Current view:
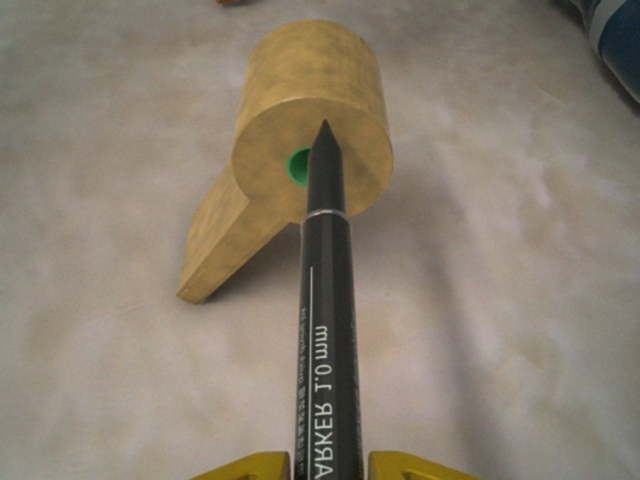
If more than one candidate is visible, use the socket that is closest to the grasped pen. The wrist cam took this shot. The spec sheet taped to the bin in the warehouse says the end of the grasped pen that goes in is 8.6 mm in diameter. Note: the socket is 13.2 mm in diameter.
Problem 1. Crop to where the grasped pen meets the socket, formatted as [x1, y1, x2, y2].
[170, 0, 450, 280]
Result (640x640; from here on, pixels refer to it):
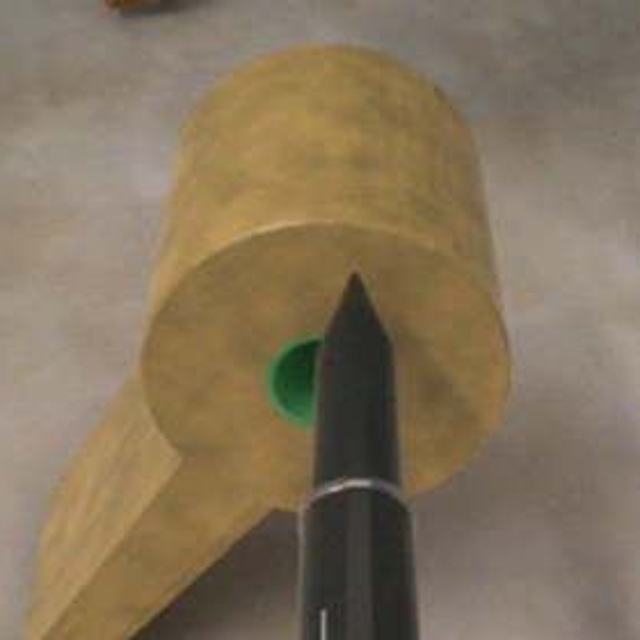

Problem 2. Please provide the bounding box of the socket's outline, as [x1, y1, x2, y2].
[272, 339, 379, 423]

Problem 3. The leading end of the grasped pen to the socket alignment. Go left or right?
left

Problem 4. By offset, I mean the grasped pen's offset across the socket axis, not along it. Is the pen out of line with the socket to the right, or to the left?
right

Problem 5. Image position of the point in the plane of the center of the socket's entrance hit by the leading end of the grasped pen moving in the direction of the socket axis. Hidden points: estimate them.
[354, 258]

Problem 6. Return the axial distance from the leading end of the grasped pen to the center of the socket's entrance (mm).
2.8

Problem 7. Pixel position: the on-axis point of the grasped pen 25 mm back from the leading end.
[356, 414]

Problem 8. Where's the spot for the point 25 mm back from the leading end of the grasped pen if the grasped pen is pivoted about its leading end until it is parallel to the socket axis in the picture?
[358, 413]

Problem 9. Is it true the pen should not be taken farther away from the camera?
No

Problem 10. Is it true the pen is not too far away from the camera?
Yes

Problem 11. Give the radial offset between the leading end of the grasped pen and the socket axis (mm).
18.3
